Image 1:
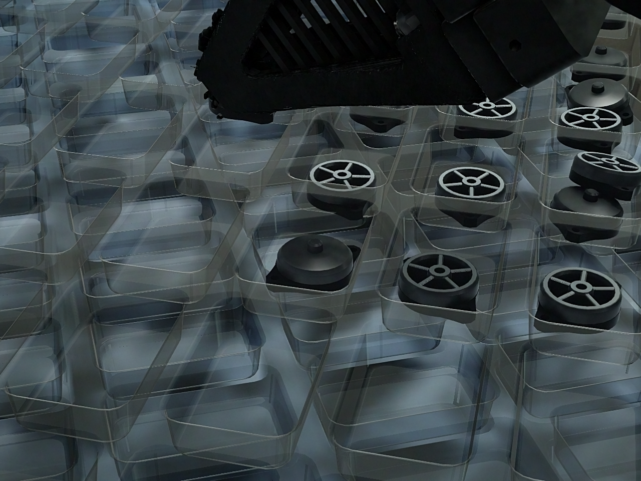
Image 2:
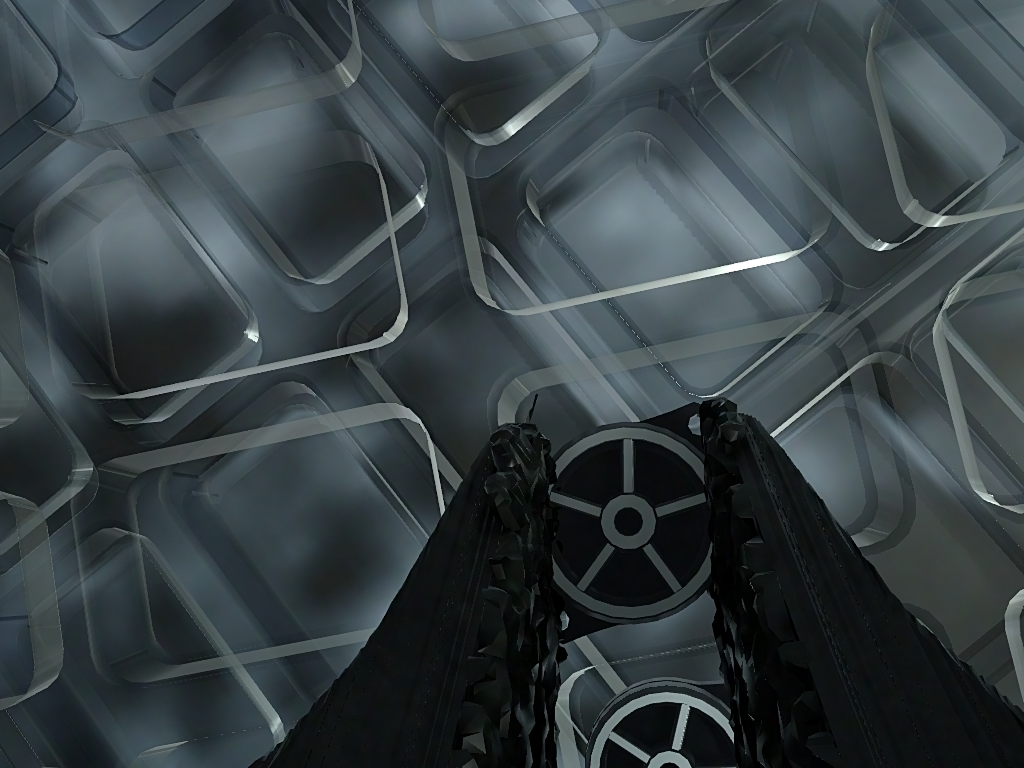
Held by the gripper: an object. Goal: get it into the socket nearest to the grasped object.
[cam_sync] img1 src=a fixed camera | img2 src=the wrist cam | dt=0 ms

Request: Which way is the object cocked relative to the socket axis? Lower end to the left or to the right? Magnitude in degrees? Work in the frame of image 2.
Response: 0.0°
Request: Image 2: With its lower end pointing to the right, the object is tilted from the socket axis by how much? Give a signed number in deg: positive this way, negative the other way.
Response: 0.0
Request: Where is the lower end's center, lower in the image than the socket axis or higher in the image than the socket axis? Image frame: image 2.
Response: Lower
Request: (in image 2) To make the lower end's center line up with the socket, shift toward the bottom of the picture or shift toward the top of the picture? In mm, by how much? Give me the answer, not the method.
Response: Up, 7.3 mm
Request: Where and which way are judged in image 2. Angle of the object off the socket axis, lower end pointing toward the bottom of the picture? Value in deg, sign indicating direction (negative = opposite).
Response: +0.5
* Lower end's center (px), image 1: (244, 105)
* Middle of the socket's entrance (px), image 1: (233, 134)
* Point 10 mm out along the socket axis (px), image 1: (232, 101)
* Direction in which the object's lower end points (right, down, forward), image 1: [-0.01, 0.86, 0.51]
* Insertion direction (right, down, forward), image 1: [-0.01, 0.86, 0.52]
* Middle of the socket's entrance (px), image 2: (695, 455)
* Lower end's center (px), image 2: (629, 522)
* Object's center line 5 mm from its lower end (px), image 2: (628, 521)
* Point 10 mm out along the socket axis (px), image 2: (699, 449)
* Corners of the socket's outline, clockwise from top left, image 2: (485, 376), (859, 297), (918, 538), (530, 612)
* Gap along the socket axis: 13.3 mm
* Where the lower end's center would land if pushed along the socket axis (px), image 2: (631, 522)
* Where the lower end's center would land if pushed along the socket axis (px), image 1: (245, 149)
